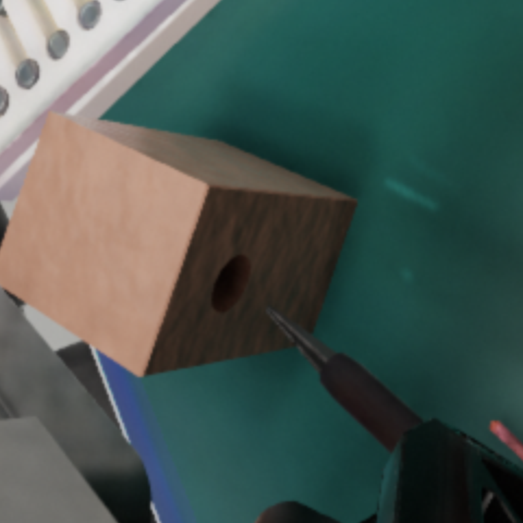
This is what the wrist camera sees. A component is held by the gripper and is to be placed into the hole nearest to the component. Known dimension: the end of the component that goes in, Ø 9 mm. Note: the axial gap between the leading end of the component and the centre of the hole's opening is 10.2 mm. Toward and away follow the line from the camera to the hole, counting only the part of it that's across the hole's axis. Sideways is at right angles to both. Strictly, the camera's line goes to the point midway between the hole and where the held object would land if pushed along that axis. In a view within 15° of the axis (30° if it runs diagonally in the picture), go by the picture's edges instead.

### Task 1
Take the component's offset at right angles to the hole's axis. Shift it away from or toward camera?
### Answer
Toward

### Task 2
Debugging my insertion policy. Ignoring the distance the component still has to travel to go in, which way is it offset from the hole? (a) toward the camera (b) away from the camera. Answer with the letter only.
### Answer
b

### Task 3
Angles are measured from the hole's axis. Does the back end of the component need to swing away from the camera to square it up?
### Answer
Yes

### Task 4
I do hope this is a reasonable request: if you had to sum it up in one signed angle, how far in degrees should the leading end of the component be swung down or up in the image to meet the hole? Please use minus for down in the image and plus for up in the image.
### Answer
-11.3°
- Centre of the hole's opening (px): (231, 283)
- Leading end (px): (267, 307)
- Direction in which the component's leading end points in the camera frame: [-0.61, -0.33, 0.72]
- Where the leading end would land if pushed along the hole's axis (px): (233, 288)
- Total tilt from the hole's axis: 15.5°
